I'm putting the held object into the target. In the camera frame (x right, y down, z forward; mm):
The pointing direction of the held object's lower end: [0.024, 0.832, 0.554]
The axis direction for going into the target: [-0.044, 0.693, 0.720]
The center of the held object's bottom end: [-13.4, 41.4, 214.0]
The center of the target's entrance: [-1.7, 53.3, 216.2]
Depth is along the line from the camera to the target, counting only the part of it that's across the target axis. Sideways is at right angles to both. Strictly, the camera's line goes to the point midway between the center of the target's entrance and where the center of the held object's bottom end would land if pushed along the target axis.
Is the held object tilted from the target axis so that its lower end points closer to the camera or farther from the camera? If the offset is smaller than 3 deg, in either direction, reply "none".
closer
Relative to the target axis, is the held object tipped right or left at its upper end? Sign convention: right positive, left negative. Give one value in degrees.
-4
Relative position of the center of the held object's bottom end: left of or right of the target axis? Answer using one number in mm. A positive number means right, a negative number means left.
-12
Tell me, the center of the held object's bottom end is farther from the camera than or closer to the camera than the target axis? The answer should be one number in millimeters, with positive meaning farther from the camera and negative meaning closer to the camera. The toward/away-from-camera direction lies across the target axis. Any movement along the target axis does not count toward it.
7
